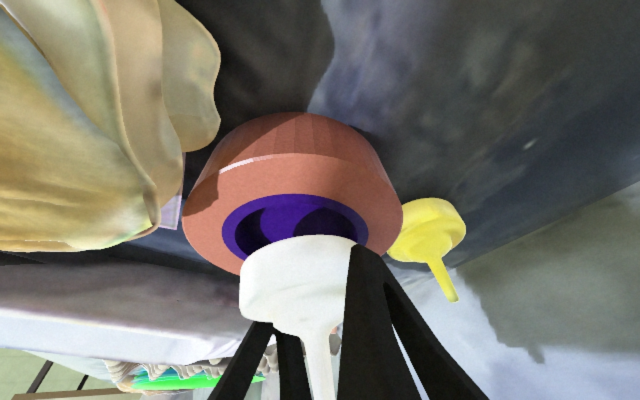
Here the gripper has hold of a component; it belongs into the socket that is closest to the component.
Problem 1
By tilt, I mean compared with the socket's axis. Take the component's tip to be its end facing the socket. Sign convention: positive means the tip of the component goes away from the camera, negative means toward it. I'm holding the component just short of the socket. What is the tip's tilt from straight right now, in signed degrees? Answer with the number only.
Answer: -3.4

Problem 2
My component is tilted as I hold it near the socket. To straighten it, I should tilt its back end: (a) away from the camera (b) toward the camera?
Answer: b

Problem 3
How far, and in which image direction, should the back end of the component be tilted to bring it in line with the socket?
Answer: 6.7° to the left

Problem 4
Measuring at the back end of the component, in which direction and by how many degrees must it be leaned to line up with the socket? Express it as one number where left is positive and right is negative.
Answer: +6.7°

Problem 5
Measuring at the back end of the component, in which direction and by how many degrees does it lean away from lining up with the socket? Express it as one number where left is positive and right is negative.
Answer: -6.7°

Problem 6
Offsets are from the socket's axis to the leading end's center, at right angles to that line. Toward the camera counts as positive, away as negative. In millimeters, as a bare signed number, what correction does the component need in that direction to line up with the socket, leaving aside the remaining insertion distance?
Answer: 4.0

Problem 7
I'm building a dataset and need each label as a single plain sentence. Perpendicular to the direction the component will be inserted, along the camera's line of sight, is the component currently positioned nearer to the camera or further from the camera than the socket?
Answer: It is positioned further from the camera.

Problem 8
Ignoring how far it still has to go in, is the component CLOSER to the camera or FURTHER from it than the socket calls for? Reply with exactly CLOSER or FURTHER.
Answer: FURTHER

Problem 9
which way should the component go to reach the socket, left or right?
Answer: left

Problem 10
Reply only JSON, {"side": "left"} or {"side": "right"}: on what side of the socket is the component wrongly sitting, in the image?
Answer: {"side": "right"}

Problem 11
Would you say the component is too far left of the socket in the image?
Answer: No
